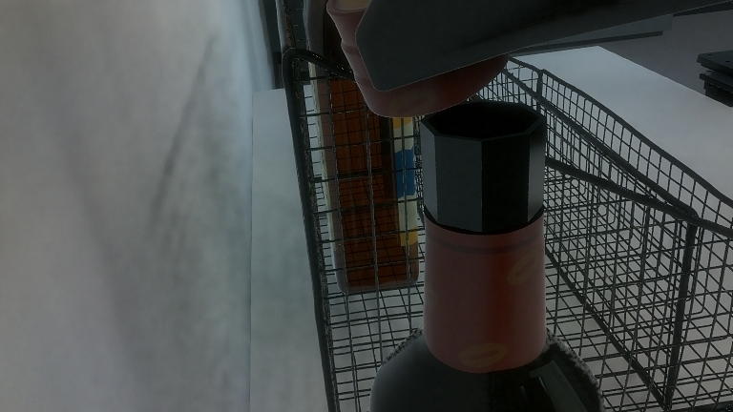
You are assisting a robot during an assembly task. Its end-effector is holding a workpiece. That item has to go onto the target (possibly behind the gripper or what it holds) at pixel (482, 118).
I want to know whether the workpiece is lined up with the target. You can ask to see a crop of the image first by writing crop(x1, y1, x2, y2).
crop(230, 0, 550, 320)
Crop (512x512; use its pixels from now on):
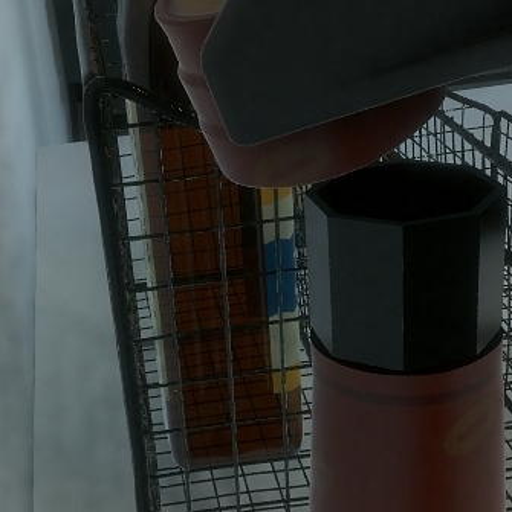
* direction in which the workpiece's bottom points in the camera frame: [0.38, 0.76, 0.53]
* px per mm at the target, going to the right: 7.5
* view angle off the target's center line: 71°
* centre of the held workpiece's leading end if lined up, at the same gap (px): (403, 132)
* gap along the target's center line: 8 mm

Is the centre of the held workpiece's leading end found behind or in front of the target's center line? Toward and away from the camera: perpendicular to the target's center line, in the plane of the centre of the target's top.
behind

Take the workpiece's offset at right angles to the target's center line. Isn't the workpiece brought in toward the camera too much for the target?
No

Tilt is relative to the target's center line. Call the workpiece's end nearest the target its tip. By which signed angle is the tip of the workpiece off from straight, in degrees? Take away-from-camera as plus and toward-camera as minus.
+10°

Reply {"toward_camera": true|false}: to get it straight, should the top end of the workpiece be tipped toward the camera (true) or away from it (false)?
{"toward_camera": false}
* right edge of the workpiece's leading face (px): (450, 94)

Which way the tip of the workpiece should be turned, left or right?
It should be turned to the left.
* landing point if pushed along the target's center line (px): (335, 187)
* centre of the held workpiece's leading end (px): (333, 131)
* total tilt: 19°
